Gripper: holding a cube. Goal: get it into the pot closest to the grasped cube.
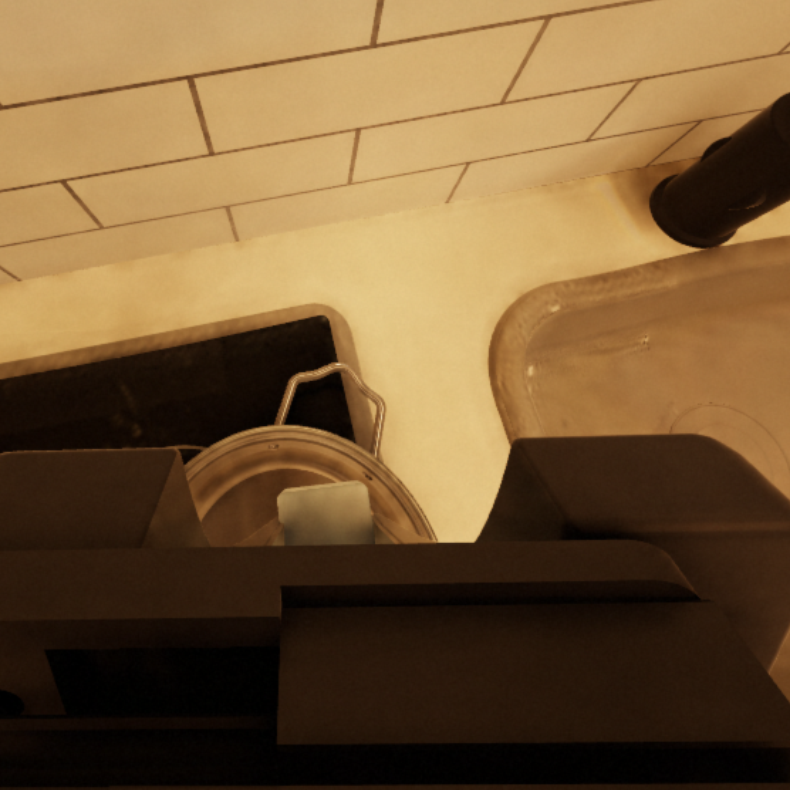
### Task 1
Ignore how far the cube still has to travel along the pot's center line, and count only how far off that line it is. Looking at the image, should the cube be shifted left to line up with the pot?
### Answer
Yes

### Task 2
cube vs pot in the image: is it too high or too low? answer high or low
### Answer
high

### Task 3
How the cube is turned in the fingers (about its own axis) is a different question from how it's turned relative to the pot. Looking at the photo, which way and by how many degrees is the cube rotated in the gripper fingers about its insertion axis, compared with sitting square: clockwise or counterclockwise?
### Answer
counterclockwise, 5.2°

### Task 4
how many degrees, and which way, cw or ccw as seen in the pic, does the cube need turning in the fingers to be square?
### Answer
5.2° cw
